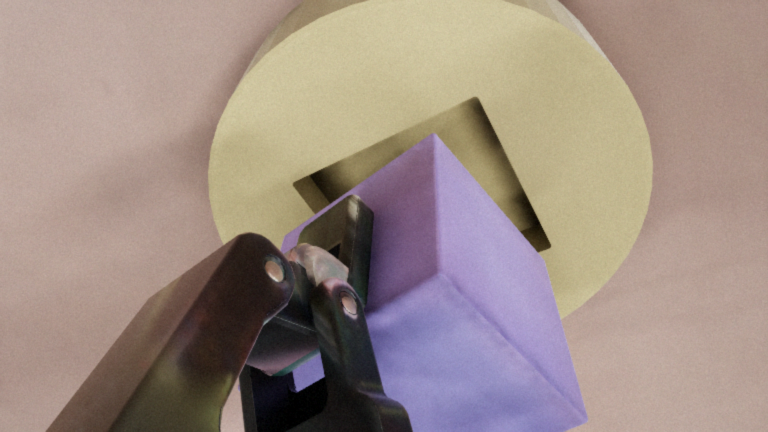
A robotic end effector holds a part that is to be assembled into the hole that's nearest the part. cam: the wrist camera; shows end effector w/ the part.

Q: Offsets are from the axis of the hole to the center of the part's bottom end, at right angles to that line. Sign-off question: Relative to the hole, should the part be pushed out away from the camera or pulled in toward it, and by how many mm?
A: In toward the camera, 3 mm
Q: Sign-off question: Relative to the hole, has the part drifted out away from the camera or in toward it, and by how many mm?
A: Out away from the camera, 3 mm
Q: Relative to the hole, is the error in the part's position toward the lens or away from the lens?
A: Away from the lens
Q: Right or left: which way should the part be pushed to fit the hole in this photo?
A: It should be pushed to the right.
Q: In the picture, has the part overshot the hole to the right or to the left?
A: It has overshot to the left.
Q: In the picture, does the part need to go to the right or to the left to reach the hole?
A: It needs to go to the right.
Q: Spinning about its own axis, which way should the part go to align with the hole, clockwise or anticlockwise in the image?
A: It should go clockwise.
